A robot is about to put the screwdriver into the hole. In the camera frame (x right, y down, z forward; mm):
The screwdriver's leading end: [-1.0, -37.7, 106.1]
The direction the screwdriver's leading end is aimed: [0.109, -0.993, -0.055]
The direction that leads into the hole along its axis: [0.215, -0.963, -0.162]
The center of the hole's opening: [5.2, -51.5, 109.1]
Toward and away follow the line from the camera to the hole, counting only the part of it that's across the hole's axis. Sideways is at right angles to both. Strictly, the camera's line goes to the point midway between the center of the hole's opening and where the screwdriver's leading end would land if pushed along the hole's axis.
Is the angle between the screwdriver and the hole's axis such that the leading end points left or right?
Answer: Left
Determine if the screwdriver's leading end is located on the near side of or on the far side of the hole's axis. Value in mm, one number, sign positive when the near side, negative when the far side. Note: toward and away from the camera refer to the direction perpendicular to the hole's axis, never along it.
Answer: +5.1
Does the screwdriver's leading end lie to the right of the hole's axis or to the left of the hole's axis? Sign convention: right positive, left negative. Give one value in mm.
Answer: -3.4
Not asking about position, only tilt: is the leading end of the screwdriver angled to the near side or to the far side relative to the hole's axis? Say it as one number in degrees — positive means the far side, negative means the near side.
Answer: +7
